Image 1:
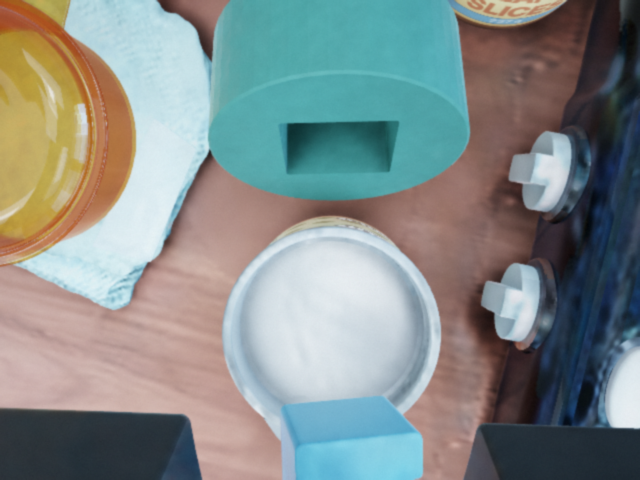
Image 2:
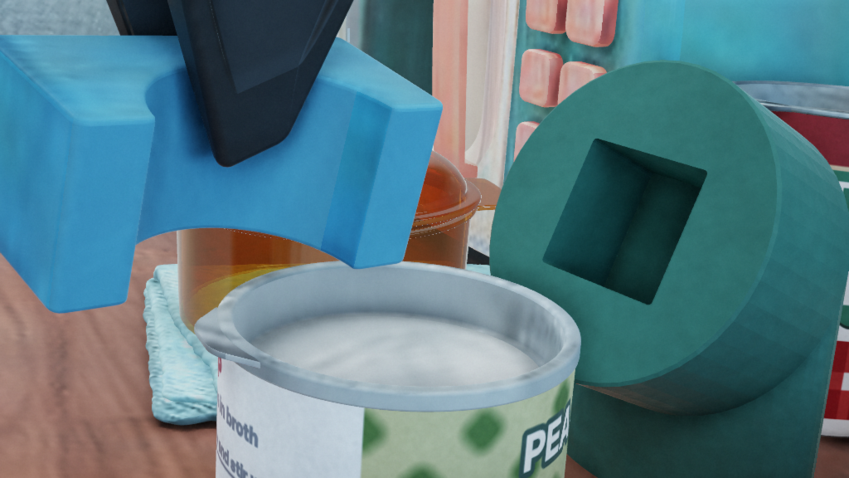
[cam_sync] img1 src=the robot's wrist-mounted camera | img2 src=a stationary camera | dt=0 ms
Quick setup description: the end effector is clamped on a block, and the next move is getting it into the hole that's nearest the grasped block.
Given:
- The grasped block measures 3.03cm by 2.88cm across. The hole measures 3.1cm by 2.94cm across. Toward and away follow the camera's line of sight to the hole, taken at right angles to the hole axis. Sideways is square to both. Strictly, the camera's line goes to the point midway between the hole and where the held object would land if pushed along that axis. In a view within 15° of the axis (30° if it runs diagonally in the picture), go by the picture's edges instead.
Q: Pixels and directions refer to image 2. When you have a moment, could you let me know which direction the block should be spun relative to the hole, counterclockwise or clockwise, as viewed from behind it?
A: Counterclockwise
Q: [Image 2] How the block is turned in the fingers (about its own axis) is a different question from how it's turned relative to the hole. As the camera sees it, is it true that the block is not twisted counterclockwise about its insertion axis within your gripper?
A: Yes
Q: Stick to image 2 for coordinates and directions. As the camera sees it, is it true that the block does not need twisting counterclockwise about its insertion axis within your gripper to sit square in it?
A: No
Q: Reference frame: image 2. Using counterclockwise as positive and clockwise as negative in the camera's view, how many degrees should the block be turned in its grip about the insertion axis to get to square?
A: +12°
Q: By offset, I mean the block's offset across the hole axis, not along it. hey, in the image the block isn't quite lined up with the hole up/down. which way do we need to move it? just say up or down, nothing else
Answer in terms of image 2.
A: up
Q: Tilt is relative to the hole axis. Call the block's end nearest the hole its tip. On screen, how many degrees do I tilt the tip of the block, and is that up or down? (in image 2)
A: 23°, down
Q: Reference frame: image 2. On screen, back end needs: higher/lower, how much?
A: Higher, 23°
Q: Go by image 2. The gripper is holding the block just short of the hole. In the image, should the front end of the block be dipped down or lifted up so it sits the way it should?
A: down
